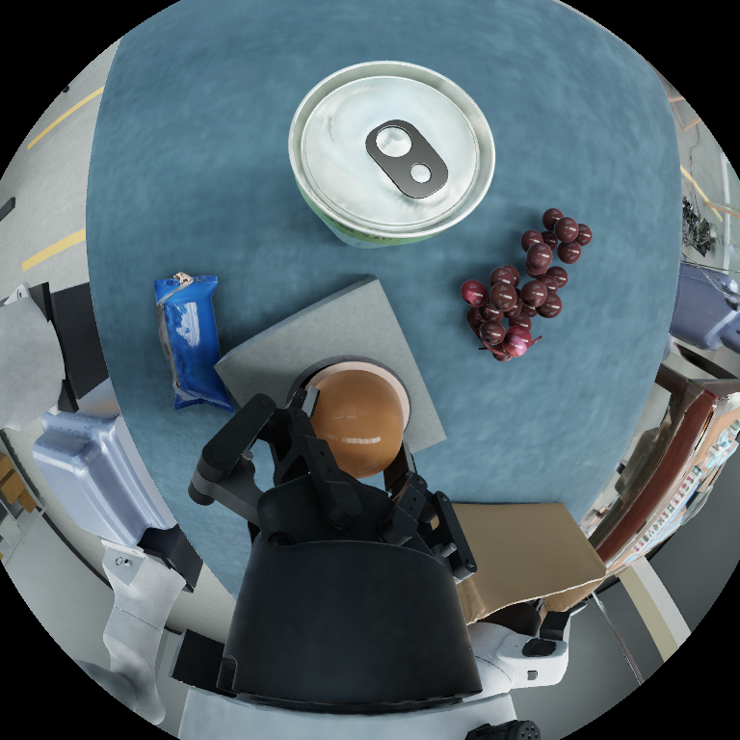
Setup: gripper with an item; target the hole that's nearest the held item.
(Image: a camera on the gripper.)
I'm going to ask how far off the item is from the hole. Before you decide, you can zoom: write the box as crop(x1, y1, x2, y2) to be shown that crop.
crop(270, 290, 500, 520)
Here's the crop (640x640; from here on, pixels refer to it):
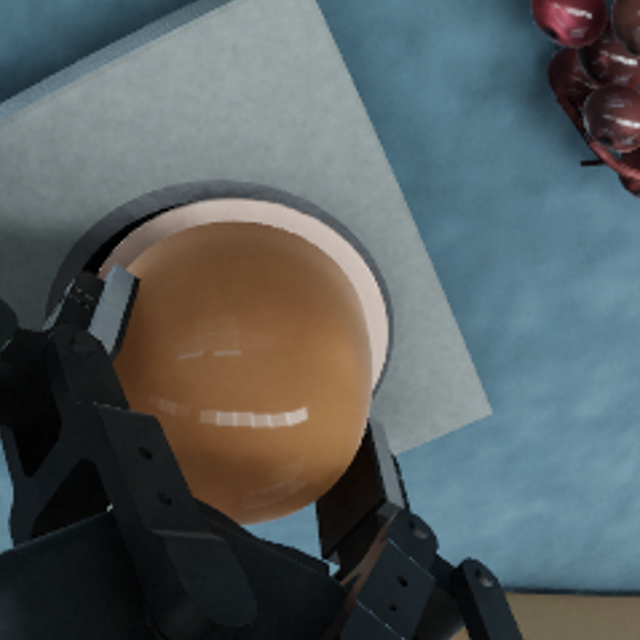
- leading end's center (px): (235, 341)
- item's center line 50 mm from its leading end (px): (233, 457)
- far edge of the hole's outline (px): (222, 464)
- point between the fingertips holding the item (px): (231, 376)
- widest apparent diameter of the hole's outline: 311 px
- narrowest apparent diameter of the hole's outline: 263 px
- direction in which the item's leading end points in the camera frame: [-0.04, -0.36, 0.93]
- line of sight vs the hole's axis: 32.5°
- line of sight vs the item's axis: 29.6°
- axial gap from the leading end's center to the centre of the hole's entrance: 4.2 mm
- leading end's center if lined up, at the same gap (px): (219, 354)
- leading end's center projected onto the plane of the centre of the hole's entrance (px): (234, 333)
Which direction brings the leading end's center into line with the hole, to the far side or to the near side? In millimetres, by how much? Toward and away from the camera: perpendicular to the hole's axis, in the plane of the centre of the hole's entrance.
far side, 4.0 mm
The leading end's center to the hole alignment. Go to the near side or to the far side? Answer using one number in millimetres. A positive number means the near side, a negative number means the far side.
-4.0
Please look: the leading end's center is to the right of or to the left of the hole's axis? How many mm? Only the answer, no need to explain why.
right, 4.3 mm
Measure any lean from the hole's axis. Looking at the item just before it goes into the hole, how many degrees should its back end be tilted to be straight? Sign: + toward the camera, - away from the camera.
-2.7°
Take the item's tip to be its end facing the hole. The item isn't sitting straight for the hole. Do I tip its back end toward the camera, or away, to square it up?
Away
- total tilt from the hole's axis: 3.1°
